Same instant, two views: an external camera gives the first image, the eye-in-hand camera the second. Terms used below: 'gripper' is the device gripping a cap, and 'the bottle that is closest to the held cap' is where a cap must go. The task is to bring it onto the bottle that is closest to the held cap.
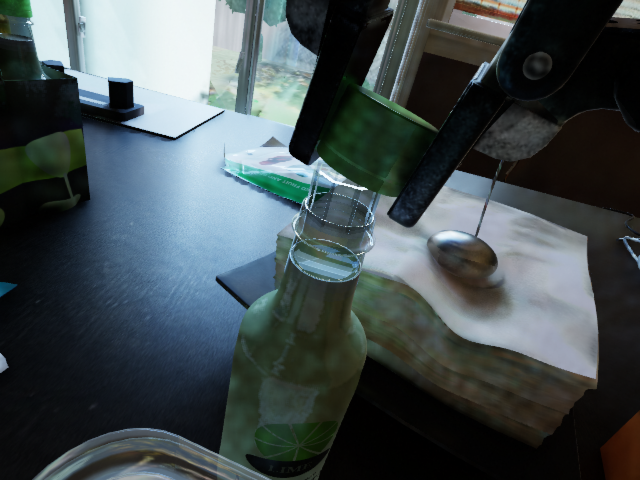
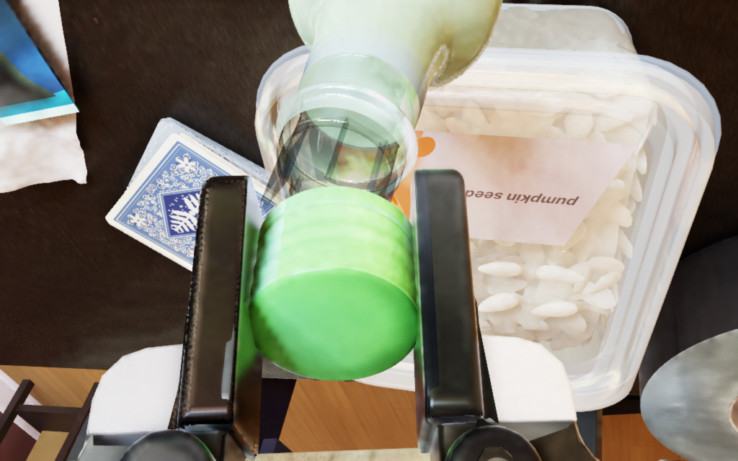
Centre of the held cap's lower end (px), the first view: (360, 170)
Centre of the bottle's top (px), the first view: (350, 173)
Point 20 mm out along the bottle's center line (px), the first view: (370, 99)
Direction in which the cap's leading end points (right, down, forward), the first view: [-0.43, 0.79, 0.44]
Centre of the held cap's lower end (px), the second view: (337, 246)
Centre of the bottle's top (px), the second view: (322, 217)
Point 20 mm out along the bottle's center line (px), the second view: (289, 318)
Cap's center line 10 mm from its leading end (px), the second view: (335, 291)
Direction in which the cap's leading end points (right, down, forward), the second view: [0.00, -0.67, 0.74]
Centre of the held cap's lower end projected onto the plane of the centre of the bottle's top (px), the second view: (341, 233)
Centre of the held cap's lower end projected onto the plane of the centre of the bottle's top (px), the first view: (357, 180)
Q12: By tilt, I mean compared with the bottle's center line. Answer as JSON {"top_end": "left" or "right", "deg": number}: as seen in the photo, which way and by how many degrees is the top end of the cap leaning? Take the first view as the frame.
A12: {"top_end": "right", "deg": 12}
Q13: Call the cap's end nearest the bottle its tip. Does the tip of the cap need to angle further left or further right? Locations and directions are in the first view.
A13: Further right
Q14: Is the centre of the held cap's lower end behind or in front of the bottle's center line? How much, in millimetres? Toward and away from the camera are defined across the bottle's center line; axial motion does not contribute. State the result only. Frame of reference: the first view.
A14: 3.9 mm in front
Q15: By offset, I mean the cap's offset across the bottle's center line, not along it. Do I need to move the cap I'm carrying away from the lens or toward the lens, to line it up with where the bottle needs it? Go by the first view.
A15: I need to move it away from the lens.
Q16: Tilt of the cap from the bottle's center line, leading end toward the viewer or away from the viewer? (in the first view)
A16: Toward
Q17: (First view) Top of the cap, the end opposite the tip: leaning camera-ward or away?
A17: Away
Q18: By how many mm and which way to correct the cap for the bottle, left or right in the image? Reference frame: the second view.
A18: 3.8 mm left
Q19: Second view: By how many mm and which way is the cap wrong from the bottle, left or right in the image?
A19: 3.8 mm right
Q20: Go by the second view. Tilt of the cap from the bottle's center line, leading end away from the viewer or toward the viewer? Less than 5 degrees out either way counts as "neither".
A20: Away
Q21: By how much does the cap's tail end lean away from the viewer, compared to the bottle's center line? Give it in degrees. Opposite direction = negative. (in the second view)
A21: -10
